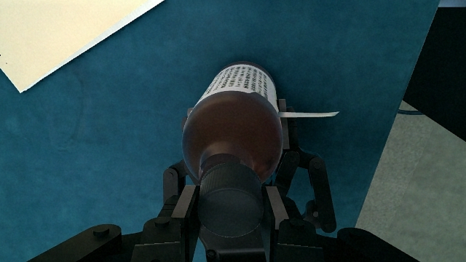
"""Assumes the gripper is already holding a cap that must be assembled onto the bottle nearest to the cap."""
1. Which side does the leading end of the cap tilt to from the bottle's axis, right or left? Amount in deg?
left, 5°

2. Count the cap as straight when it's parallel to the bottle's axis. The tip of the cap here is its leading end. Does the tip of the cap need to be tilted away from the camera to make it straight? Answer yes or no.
yes

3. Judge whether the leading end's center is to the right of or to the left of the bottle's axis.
right

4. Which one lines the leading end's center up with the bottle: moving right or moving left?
left
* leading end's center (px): [231, 187]
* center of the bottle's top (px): [223, 182]
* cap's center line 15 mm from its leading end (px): [230, 208]
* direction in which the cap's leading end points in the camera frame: [0.02, -0.46, 0.89]
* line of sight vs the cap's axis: 37°
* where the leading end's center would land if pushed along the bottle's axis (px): [231, 184]
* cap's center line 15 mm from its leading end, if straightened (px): [228, 204]
